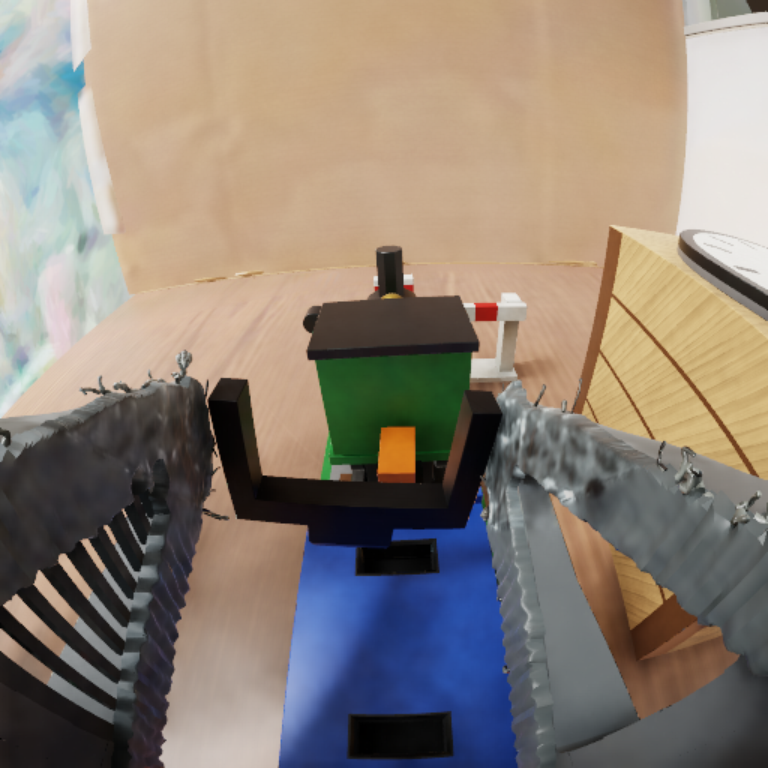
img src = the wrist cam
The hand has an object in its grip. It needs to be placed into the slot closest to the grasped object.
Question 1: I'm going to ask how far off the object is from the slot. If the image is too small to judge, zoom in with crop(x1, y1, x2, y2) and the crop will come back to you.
crop(190, 340, 520, 670)
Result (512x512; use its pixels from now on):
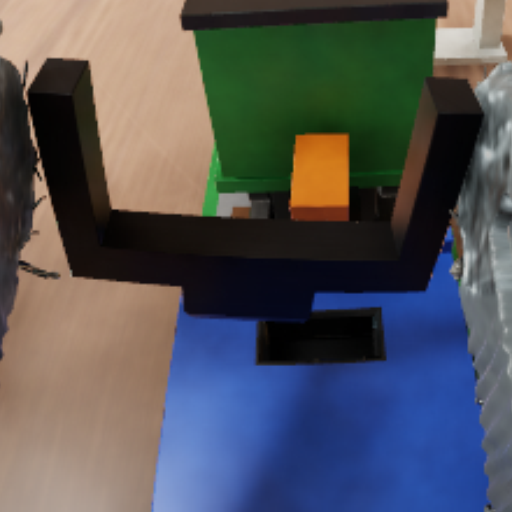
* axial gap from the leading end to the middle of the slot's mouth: 17.5 mm
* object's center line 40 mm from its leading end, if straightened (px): (205, 119)
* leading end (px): (248, 305)
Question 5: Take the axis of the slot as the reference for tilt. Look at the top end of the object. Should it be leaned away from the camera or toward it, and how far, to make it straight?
Toward the camera, 2.8 degrees
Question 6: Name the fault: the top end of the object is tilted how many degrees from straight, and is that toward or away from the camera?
2.8 degrees away from the camera
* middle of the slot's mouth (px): (319, 336)
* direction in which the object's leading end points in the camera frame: [-0.08, 0.85, 0.52]
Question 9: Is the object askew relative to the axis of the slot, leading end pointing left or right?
left
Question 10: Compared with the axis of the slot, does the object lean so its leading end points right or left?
left
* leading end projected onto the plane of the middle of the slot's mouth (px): (260, 353)
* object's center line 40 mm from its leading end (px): (254, 105)
